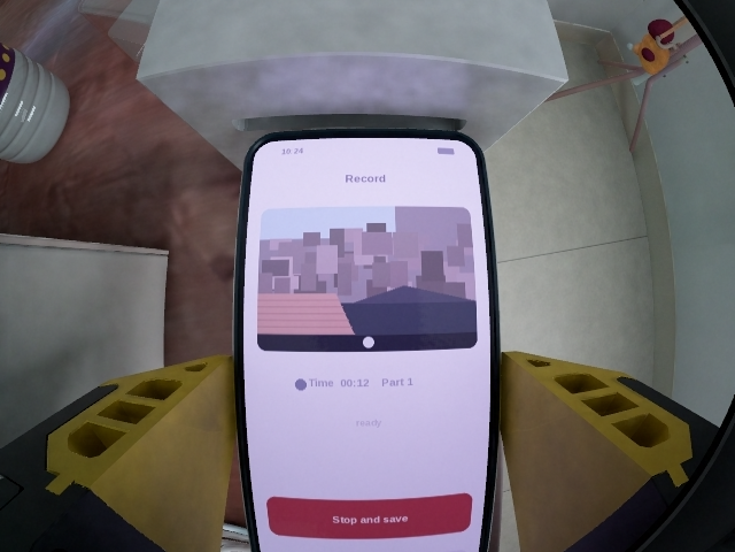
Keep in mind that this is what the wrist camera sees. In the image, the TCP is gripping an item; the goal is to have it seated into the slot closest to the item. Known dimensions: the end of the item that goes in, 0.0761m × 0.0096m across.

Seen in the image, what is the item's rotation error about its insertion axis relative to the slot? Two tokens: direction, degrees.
anticlockwise 2
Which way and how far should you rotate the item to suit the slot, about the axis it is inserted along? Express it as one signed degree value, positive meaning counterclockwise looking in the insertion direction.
-2°
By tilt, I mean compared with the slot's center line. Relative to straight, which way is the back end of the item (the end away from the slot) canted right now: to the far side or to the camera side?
Camera side
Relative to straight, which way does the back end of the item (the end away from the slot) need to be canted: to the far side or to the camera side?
Far side
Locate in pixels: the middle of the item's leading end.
(365, 132)
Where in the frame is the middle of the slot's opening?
(348, 120)
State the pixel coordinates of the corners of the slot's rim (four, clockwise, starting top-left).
(229, 120), (469, 120), (459, 131), (238, 131)
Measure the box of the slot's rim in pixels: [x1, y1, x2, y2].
[229, 120, 469, 131]
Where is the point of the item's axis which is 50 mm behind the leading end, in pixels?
(366, 289)
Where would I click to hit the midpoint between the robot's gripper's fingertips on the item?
(367, 372)
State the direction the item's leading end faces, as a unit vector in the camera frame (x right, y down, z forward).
[-0.01, -0.99, 0.15]
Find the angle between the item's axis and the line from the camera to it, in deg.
58 degrees
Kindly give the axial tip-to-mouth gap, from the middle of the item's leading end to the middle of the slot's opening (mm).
4 mm
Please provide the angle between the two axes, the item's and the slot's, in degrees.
10 degrees
